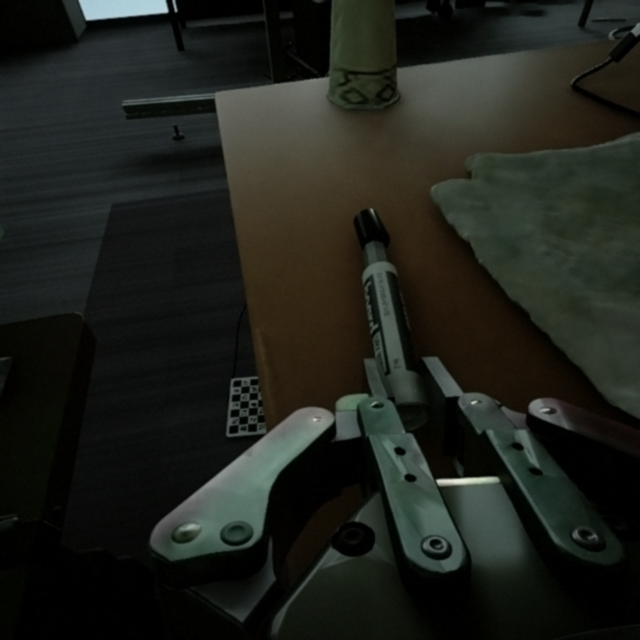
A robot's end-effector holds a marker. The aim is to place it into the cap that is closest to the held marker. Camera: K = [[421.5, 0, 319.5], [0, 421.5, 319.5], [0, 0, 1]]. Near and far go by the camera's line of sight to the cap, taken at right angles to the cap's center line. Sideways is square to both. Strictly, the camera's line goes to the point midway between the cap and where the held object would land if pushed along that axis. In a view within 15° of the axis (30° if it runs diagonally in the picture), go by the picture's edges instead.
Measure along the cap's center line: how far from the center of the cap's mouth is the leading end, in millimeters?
4 mm
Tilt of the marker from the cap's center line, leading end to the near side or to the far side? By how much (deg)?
Far side, 9 degrees
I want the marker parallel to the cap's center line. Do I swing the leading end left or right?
Left
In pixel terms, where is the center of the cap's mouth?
(375, 243)
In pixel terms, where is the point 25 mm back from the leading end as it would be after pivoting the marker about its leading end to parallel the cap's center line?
(386, 278)
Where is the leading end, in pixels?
(374, 250)
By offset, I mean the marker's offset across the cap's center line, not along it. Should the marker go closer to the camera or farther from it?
Closer
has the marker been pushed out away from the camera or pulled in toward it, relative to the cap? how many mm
pushed out away from the camera, 1 mm
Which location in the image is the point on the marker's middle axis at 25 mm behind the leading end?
(379, 275)
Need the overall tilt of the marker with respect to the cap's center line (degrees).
11 degrees
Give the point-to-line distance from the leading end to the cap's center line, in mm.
2 mm
